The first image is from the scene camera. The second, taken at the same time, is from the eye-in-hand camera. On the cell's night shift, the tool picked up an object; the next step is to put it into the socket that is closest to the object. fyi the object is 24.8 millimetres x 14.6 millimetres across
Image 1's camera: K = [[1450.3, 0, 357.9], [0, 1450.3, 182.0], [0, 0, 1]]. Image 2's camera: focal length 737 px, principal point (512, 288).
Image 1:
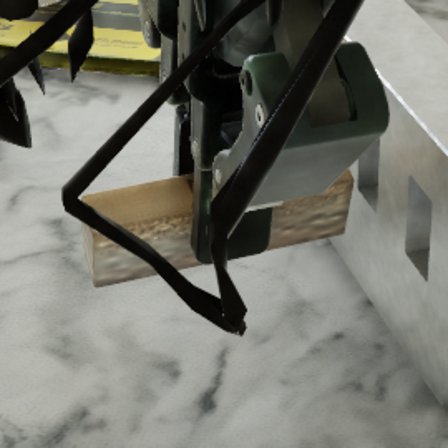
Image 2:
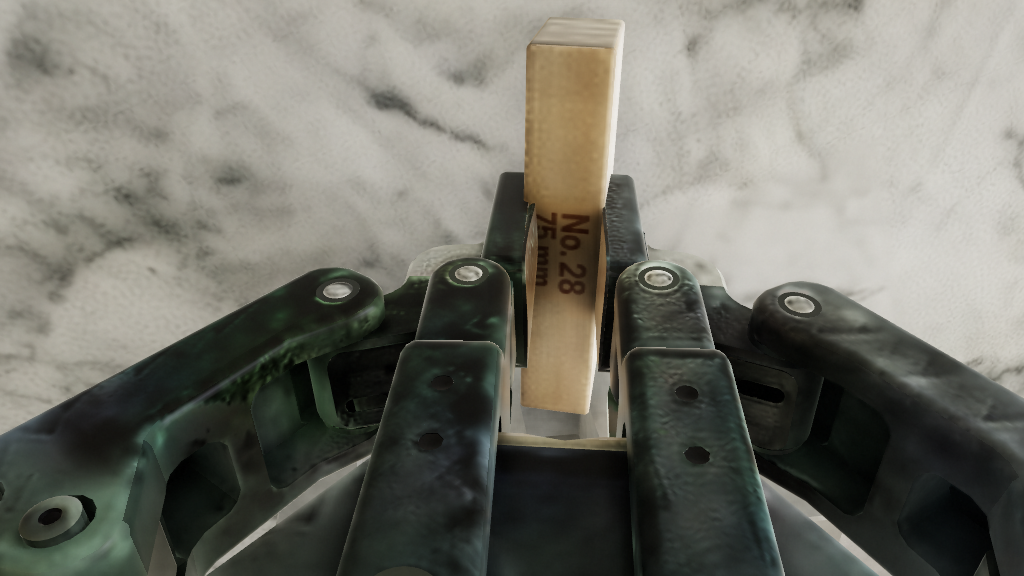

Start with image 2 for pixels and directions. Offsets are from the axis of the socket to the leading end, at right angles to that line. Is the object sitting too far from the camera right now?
Yes

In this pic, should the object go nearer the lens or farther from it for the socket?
Nearer

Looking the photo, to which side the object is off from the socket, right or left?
Left

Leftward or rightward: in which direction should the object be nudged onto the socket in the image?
Rightward

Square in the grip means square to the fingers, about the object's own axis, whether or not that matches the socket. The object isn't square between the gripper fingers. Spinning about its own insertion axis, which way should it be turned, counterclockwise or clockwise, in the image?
counterclockwise

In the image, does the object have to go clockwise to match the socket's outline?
No.
